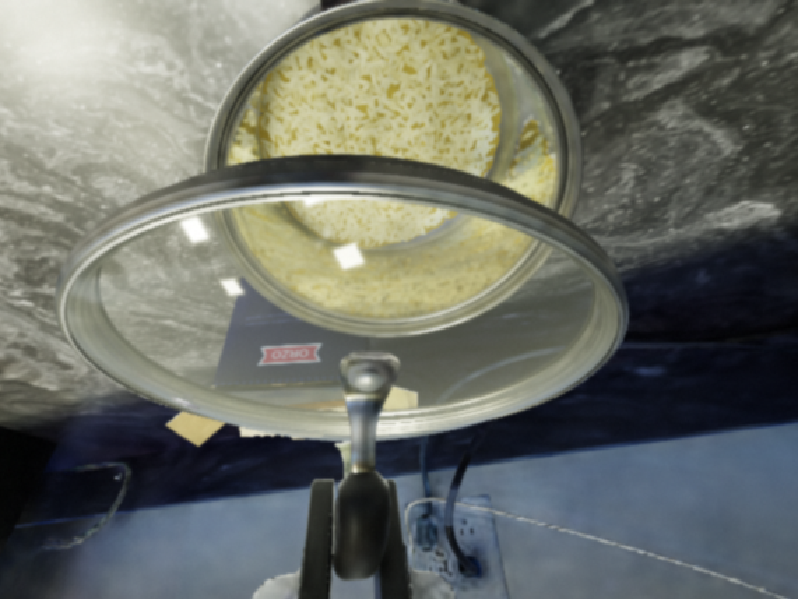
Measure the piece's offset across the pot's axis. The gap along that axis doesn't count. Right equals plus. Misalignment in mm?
-17 mm

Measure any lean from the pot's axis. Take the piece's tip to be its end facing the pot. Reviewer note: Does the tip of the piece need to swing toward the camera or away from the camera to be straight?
The tip needs to swing 8° away from the camera.

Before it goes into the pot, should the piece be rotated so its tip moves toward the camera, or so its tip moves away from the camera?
It should be rotated so its tip moves away from the camera.

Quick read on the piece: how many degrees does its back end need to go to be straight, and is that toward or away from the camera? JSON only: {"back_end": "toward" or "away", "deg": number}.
{"back_end": "toward", "deg": 8}

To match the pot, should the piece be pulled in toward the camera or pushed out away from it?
Pushed out

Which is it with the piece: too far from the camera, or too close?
Too close to the camera, 3 mm.
